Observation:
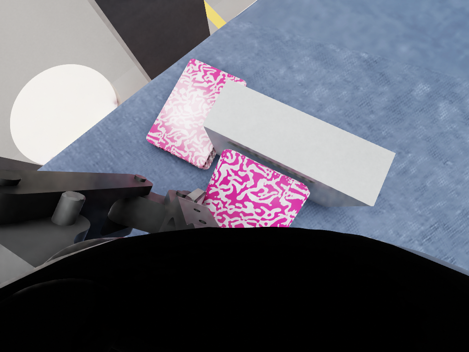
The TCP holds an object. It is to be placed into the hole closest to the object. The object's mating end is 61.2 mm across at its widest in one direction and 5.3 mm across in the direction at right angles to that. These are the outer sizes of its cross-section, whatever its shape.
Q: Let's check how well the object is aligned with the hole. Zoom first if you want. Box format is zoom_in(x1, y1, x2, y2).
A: zoom_in(200, 130, 390, 320)
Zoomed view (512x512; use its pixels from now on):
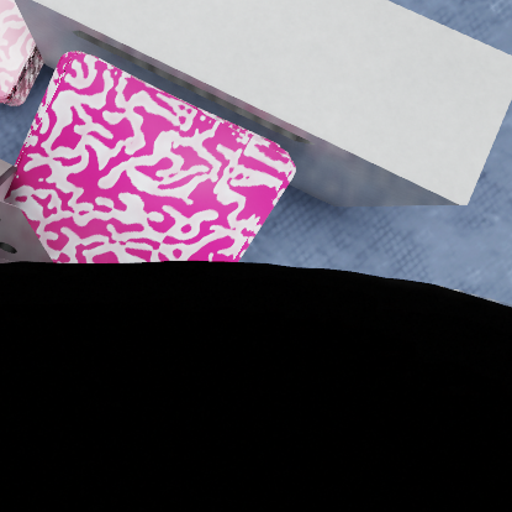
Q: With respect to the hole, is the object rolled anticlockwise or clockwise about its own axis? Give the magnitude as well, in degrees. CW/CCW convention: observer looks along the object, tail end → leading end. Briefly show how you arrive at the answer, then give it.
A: Across its leading end, its midline runs from (77,46) to (291,150)
Matched to the hole, that would run from (80,45) to (294,154)
So it's rolled about 7° clockwise
Answer: clockwise, 7°
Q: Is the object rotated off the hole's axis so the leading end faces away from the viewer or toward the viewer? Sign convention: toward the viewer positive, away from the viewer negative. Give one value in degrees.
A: 21
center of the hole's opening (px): (188,86)
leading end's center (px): (185,98)
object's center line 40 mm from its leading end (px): (111,239)
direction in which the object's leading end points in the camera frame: [0.42, -0.87, -0.25]
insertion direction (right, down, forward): [0.45, -0.88, 0.12]
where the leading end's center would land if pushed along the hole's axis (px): (190,87)
